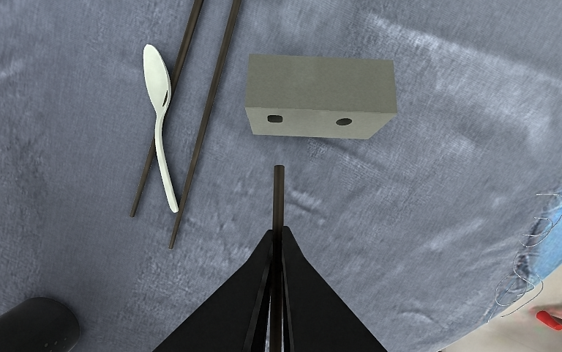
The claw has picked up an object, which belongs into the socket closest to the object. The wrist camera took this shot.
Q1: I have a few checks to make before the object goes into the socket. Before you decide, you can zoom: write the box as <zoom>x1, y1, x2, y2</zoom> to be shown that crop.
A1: <zoom>210, 90, 340, 220</zoom>
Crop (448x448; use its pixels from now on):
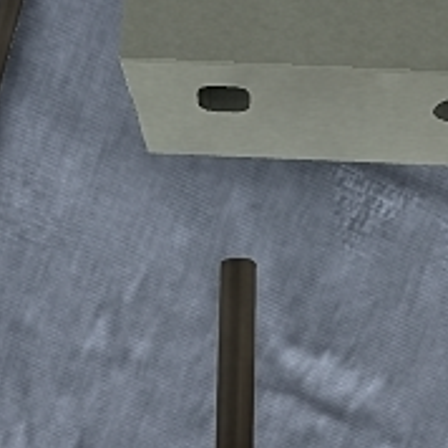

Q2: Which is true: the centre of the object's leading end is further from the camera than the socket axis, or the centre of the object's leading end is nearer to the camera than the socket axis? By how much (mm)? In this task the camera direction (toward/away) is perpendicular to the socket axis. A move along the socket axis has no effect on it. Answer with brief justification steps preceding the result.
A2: Leading end at (238, 261), socket at (224, 99)
Gap along the axis ≈ 31.5 mm
Pushed straight in, it lands at (245, 92)
Its miss has a component of 8.0 px nearer to the camera
Scale that way ≈ 2.67 px/mm
Offset = 8.0 / 2.67 = 3.0 mm
Answer: nearer, 3.0 mm

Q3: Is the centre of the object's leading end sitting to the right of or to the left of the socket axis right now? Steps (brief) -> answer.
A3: Leading end at (238, 261), socket at (224, 99)
Gap along the axis ≈ 31.5 mm
Pushed straight in, it lands at (245, 92)
Its miss has a component of 21.2 px to the right
Scale that way ≈ 5.45 px/mm
Offset = 21.2 / 5.45 = 3.9 mm
Answer: right
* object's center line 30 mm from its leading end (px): (234, 440)
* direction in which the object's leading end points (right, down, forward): [0.02, -0.98, 0.22]
